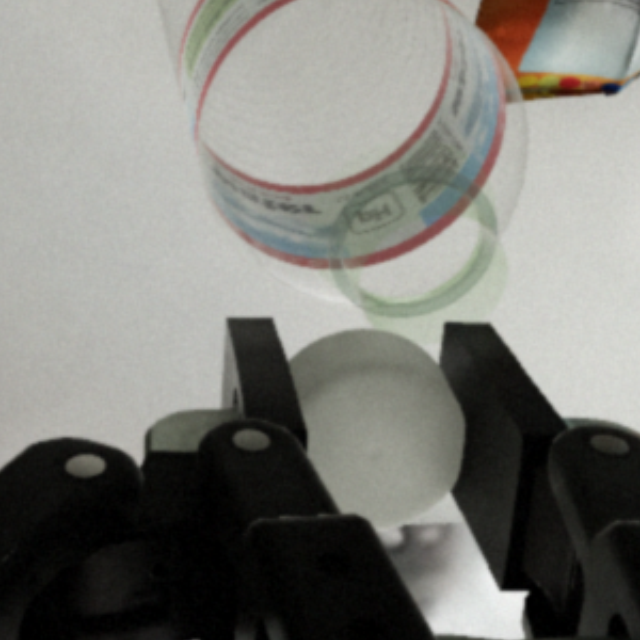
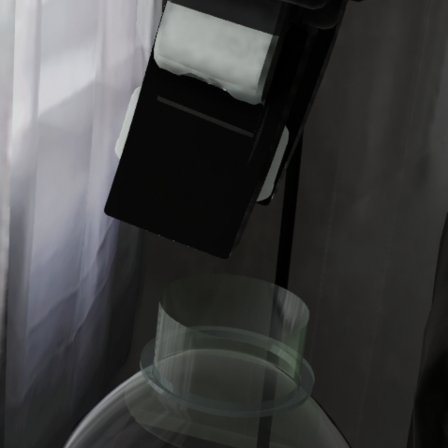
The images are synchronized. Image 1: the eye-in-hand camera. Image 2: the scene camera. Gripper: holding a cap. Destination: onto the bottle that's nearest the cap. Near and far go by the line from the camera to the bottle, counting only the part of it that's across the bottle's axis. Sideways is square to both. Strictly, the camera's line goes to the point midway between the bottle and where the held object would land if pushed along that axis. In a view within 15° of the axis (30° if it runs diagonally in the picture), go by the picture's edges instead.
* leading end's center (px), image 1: [357, 414]
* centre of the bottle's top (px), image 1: [414, 247]
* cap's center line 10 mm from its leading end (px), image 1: [371, 448]
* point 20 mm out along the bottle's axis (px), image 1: [450, 314]
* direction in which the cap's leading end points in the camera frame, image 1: [-0.03, -0.33, 0.94]
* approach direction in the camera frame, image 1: [-0.08, -0.50, 0.86]
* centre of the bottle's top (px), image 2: [226, 364]
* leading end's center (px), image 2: [192, 168]
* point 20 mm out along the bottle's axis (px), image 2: [238, 254]
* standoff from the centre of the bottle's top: 28.2 mm
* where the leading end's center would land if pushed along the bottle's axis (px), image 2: [179, 313]
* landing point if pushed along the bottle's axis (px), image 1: [320, 309]
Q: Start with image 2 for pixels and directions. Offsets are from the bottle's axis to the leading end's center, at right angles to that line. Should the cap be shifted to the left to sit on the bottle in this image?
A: No
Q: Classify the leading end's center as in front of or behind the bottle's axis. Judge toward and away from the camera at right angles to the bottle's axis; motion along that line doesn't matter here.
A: behind
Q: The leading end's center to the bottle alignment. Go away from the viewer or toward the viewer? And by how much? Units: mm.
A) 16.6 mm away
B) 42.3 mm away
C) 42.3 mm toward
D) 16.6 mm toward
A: D
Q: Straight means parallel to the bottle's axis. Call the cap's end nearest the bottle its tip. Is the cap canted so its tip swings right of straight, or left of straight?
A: Left
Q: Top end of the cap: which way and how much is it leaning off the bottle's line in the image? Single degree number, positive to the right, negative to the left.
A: 11°
